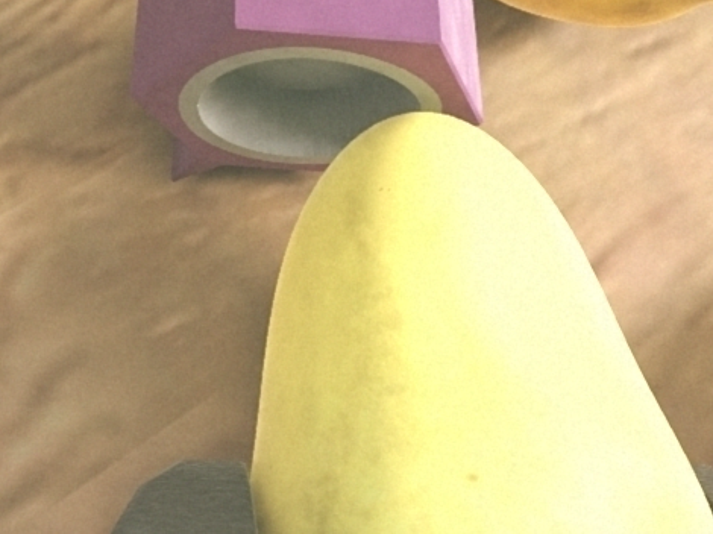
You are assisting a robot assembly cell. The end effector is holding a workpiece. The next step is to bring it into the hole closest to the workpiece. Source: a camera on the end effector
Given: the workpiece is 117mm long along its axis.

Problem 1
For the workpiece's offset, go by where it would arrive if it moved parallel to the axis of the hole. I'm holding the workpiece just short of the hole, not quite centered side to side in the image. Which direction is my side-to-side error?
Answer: Rightward.

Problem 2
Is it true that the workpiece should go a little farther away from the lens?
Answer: Yes

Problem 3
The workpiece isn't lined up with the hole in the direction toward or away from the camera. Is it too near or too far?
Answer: Too near

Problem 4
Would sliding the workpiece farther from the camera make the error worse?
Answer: No

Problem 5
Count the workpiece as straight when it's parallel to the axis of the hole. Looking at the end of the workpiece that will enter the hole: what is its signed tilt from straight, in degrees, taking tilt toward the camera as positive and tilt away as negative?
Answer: 3°

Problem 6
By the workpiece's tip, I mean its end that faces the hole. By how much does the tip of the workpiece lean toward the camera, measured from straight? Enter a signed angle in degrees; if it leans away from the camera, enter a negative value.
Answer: 3°
